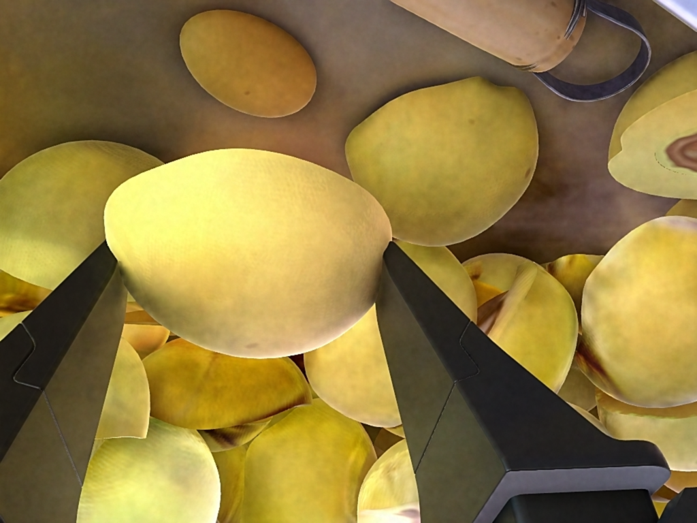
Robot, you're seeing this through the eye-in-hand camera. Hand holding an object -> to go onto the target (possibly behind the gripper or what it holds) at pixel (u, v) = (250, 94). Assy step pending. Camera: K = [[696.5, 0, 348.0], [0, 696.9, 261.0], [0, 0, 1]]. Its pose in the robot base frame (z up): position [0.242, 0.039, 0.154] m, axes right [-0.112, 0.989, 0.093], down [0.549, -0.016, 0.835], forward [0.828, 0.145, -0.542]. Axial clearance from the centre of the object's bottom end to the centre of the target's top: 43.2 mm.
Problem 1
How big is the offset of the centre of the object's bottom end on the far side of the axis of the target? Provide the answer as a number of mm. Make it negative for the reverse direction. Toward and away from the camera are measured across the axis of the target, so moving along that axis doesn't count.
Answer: 4.3

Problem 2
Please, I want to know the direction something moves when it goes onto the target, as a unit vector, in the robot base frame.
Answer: [0.00, 0.00, -1.00]

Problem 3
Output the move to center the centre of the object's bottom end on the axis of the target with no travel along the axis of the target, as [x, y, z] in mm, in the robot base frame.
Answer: [-4.3, -0.6, 0.0]

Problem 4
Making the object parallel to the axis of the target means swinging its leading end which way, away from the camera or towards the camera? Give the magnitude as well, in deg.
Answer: Away, 3°

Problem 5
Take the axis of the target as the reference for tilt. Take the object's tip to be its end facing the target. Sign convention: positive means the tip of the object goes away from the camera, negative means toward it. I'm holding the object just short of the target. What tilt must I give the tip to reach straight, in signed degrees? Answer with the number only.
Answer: 3

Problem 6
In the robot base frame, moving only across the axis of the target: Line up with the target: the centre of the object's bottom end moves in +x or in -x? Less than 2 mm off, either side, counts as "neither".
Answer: -x

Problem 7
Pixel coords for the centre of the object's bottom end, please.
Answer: (255, 235)

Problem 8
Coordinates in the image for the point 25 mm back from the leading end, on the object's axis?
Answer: (258, 330)

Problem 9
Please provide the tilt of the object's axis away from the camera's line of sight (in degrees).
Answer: 57°

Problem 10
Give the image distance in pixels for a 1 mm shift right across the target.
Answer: 3.8

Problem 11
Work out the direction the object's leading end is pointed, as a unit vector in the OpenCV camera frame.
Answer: [-0.09, -0.86, 0.50]

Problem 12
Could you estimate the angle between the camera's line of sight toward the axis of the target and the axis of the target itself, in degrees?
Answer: 43°

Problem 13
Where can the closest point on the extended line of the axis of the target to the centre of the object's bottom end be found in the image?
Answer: (253, 224)

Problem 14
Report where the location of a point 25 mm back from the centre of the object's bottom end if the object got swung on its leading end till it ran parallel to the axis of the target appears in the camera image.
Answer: (257, 327)

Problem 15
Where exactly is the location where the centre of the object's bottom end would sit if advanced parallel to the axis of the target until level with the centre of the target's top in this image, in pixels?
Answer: (252, 106)
